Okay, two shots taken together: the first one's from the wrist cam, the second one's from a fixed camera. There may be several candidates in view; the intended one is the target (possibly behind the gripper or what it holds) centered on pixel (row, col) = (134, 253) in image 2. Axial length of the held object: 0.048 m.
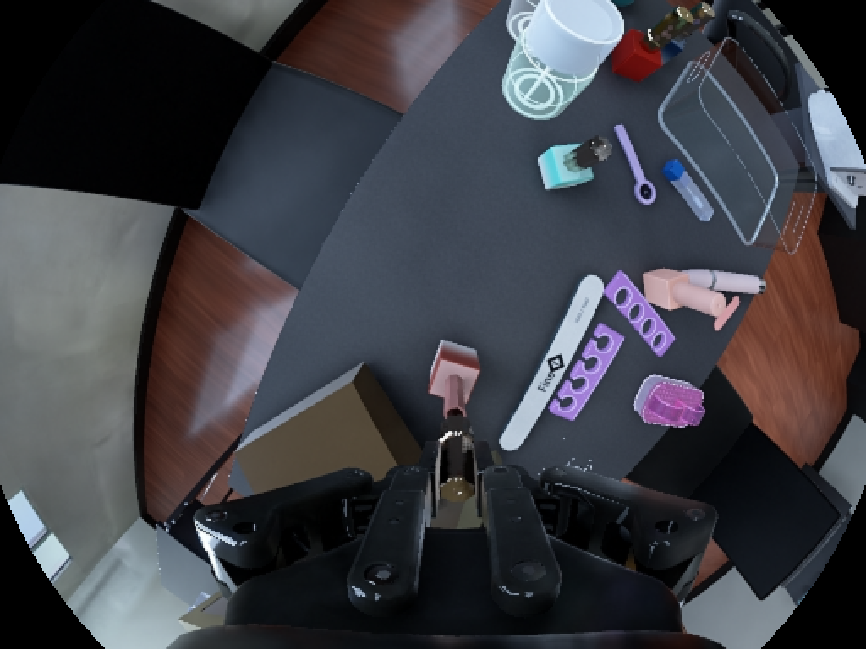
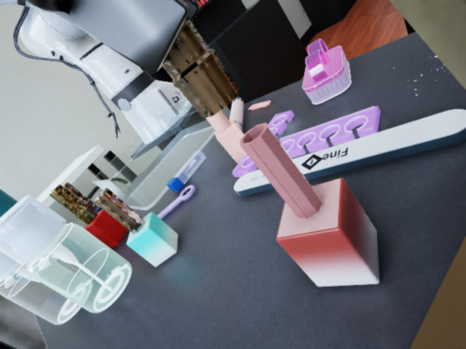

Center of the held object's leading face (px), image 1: (456, 427)
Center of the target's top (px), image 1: (454, 415)
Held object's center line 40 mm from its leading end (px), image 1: (457, 478)
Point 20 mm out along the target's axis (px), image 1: (455, 434)
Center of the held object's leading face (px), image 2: (221, 103)
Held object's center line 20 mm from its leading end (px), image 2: (185, 56)
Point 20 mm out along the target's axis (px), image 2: (221, 92)
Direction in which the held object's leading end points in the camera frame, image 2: [0.58, 0.70, 0.42]
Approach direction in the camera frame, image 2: [0.59, 0.69, 0.41]
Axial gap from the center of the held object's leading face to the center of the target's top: 16.8 mm
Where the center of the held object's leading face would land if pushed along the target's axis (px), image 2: (247, 137)
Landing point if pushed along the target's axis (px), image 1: (455, 411)
